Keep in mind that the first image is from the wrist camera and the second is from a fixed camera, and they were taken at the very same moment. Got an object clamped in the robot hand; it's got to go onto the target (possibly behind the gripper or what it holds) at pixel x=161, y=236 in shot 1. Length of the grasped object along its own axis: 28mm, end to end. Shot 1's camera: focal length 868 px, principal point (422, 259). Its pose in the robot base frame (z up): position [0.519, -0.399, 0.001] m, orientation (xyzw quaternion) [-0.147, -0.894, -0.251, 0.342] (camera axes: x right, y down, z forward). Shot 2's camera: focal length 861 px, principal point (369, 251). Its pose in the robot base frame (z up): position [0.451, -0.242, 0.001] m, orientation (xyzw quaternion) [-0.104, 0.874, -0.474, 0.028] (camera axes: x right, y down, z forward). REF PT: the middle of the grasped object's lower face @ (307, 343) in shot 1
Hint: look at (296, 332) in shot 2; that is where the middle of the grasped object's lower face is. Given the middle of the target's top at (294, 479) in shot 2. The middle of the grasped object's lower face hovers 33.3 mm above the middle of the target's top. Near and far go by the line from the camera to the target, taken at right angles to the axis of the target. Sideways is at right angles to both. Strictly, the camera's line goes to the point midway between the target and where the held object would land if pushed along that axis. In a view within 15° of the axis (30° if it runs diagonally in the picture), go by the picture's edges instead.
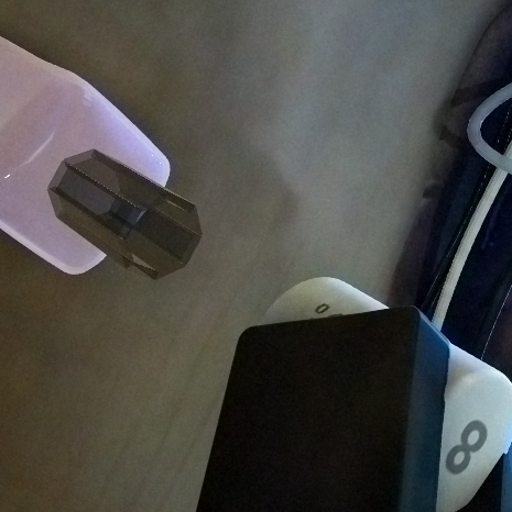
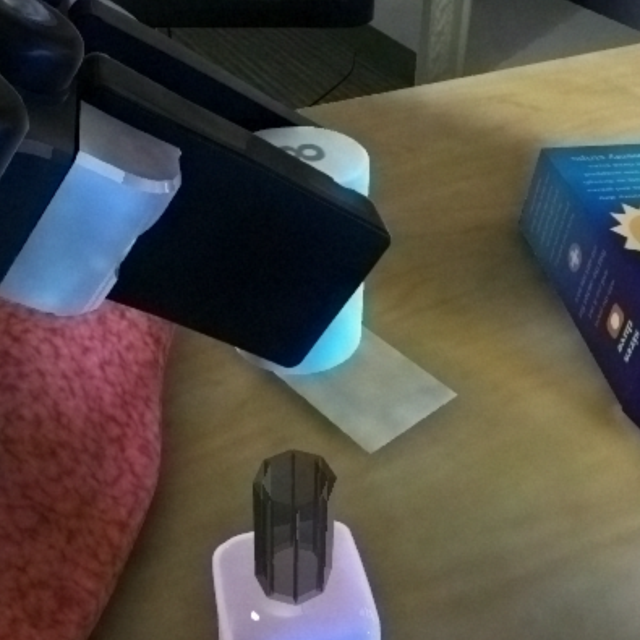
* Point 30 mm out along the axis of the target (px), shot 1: (280, 317)
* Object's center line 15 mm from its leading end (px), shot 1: (387, 395)
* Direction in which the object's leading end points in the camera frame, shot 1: [-0.69, -0.33, 0.65]
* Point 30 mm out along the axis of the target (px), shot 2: (295, 336)
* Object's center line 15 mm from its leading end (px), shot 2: (297, 240)
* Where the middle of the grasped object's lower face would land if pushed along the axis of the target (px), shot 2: (296, 495)
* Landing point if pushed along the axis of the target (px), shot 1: (173, 251)
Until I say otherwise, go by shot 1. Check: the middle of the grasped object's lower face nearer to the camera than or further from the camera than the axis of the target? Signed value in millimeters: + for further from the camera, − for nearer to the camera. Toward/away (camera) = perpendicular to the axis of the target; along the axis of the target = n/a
3
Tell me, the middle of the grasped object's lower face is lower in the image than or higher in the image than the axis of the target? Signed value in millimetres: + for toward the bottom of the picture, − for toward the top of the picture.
1
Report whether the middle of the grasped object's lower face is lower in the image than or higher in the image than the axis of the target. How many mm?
1 mm lower
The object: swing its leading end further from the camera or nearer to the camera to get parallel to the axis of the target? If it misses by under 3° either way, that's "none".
none
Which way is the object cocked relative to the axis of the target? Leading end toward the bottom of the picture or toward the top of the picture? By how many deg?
1° down
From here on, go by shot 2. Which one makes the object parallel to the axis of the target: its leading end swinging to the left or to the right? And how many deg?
1° right
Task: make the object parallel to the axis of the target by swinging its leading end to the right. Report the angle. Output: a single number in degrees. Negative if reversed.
1
